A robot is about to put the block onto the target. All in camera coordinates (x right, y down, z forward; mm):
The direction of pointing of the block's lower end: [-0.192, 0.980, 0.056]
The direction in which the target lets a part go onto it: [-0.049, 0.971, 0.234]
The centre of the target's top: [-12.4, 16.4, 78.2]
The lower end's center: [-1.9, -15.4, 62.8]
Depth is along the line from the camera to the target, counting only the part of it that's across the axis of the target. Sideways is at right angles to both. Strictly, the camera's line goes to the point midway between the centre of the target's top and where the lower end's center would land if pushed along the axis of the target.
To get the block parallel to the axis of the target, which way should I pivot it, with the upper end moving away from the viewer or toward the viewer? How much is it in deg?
toward, 9°
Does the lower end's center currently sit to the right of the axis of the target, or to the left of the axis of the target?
right
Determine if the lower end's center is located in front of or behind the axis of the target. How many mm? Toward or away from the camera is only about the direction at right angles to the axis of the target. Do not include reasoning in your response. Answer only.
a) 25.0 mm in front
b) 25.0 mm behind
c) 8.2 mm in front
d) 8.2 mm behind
c
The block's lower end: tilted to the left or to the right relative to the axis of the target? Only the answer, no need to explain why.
left
